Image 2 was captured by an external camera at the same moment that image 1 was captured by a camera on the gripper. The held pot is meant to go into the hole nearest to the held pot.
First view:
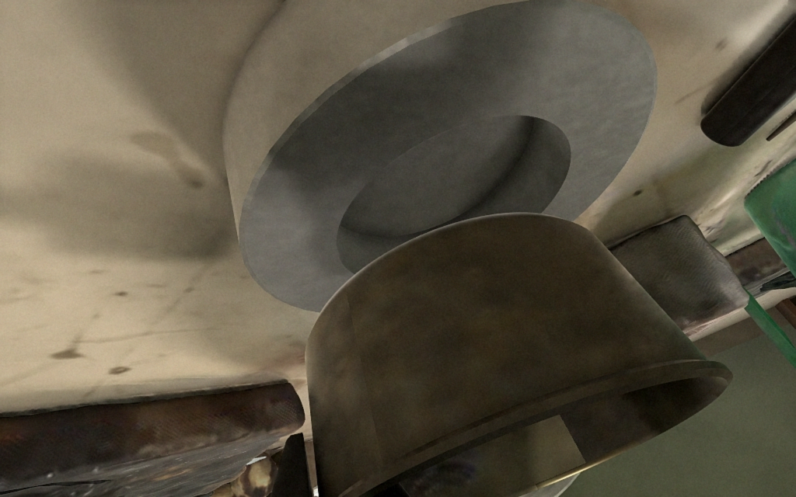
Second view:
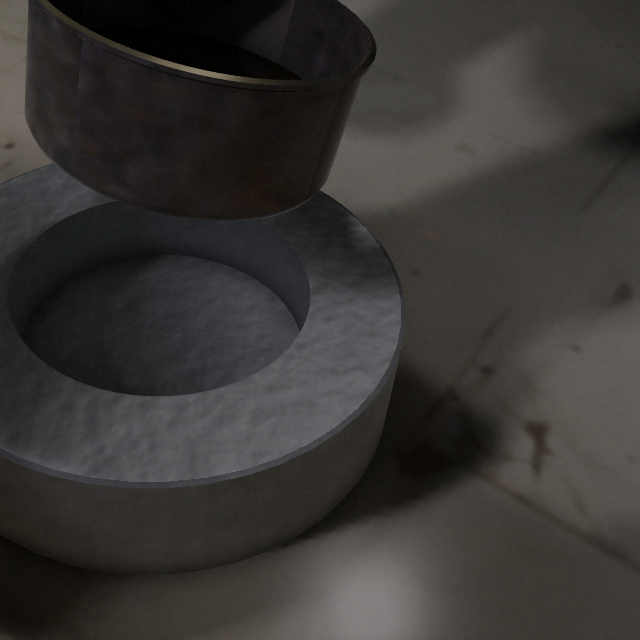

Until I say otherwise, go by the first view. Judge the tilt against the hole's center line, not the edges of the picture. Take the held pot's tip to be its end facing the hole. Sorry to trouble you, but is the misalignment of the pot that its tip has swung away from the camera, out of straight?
Yes
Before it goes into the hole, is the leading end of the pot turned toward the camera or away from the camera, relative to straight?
away
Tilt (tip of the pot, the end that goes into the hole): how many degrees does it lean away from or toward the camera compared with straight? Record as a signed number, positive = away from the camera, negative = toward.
11°
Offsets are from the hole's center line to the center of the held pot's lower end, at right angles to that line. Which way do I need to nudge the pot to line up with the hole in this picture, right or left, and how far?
Right, 13.4 mm
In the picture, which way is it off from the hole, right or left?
left
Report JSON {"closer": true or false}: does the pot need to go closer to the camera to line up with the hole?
{"closer": false}
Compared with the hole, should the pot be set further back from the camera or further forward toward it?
Further back
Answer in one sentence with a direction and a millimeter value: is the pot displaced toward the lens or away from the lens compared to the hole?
It is displaced 12.6 mm toward the lens.
